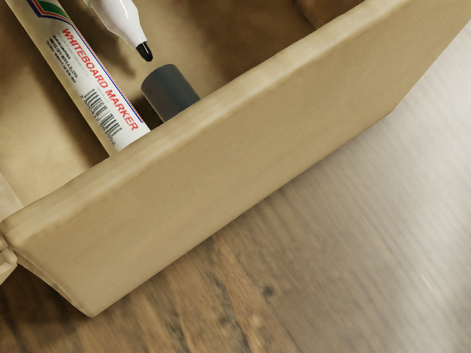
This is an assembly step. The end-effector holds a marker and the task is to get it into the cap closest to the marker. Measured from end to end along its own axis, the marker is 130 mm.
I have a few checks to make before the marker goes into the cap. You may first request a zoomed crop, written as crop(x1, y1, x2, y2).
crop(50, 10, 190, 150)
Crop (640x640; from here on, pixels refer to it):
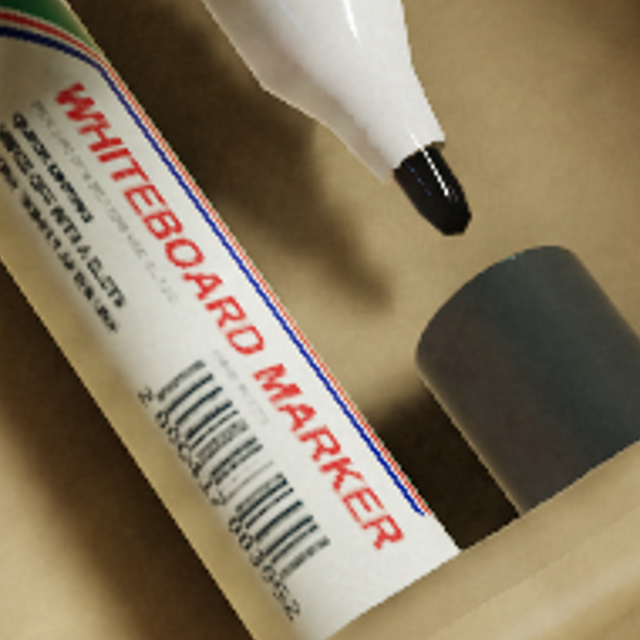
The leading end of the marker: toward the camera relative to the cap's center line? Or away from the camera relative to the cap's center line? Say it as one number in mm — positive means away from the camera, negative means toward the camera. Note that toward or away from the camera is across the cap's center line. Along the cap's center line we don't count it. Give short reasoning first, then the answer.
Leading end at (463, 234), cap at (496, 314)
Gap along the axis ≈ 6.6 mm
Pushed straight in, it lands at (511, 298)
Its miss has a component of 4.1 px toward the camera
Scale that way ≈ 5.57 px/mm
Offset = 4.1 / 5.57 = 0.7 mm
=> -0.7
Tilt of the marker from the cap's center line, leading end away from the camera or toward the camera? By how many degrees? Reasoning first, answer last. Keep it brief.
Leading end at (463, 234)
10 mm back along its center line: (388, 124)
If it were straight, that would be at (391, 138)
The difference has a component of 16.6 px toward the camera
At about 6.53 px/mm, that's 16.6 / 6.53 = 2.5 mm
Its back end leans asin(2.5 / 10) = 14° that way, so its leading end points away from the camera
=> away, 14°
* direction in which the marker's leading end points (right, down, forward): [0.57, 0.82, 0.04]
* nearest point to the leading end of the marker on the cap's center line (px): (448, 250)
